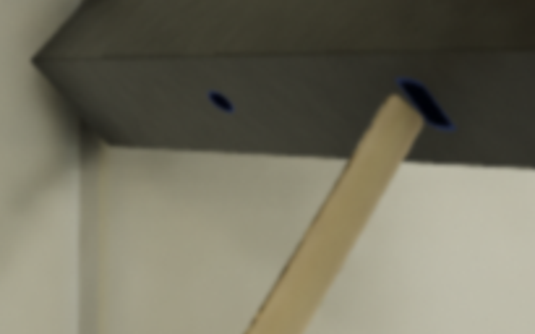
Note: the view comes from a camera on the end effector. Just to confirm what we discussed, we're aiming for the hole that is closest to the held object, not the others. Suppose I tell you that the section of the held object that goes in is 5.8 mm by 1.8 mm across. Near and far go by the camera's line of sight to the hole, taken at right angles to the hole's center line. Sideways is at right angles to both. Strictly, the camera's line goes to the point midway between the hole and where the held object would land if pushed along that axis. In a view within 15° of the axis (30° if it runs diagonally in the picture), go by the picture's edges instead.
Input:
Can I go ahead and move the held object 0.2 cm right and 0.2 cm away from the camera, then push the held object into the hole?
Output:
Not yet. Swing the held object's rear end 3.2° left and 5.0° away from the camera, pivoting on its leading end. Roll it 19.6° clockwise, as seen from its rear end. Then make that move, and slide it straight in.
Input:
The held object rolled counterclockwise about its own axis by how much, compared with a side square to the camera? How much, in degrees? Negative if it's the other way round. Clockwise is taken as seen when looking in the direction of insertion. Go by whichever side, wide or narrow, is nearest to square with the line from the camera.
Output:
-16.1
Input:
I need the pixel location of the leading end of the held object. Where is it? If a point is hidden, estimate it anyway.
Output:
(407, 107)
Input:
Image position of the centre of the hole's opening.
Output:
(425, 104)
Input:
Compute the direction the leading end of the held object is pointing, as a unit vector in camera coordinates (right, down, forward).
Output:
[0.39, -0.71, 0.58]
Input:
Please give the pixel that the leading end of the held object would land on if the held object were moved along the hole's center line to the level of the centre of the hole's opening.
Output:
(418, 91)
